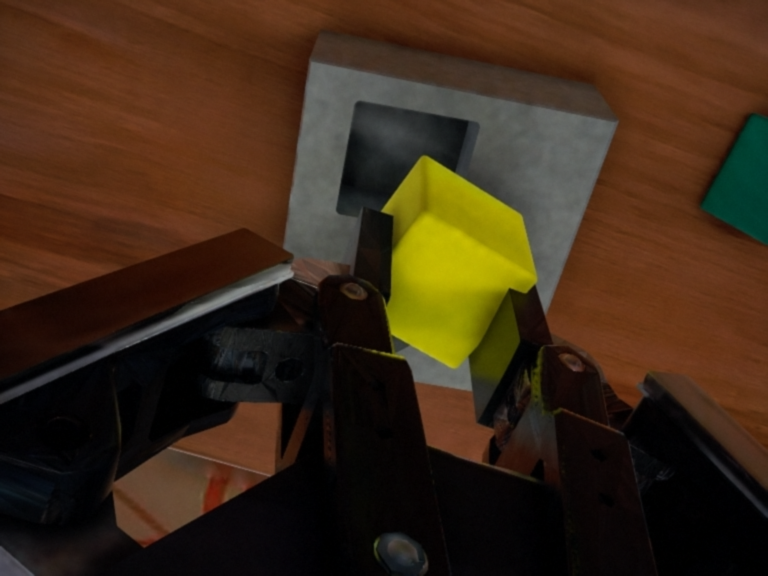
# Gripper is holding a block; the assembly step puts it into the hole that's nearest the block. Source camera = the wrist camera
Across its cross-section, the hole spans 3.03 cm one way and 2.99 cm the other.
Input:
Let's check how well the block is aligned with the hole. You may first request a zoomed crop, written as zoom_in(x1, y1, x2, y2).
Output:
zoom_in(230, 50, 620, 440)
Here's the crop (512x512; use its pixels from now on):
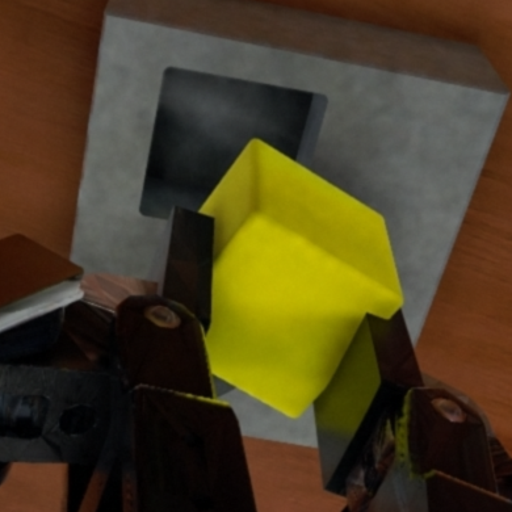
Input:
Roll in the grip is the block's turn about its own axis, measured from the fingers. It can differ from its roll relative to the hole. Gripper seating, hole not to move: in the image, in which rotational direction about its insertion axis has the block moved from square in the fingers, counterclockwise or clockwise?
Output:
Clockwise
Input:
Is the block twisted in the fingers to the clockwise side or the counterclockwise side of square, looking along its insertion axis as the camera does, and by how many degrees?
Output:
the clockwise side, 13 degrees
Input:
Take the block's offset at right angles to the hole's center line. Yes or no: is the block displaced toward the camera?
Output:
No
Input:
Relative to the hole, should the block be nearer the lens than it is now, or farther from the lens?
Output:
Nearer
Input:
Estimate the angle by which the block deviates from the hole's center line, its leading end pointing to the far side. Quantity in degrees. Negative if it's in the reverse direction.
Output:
0
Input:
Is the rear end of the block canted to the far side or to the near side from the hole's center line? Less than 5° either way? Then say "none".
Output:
none
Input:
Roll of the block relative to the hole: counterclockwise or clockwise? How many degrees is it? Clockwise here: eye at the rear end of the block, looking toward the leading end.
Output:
22° clockwise
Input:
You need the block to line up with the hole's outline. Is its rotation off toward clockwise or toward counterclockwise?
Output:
It's off toward clockwise.
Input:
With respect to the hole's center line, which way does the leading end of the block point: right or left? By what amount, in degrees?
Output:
1° right
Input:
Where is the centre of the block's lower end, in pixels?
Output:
(273, 235)
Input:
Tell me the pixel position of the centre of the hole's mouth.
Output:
(230, 157)
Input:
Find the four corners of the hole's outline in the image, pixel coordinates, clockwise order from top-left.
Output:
(165, 63), (329, 95), (289, 242), (138, 214)
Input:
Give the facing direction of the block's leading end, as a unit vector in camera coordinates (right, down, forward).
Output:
[0.04, -0.53, 0.84]
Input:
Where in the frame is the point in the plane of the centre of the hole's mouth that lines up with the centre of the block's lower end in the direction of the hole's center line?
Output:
(272, 213)
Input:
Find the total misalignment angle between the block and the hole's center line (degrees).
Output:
1
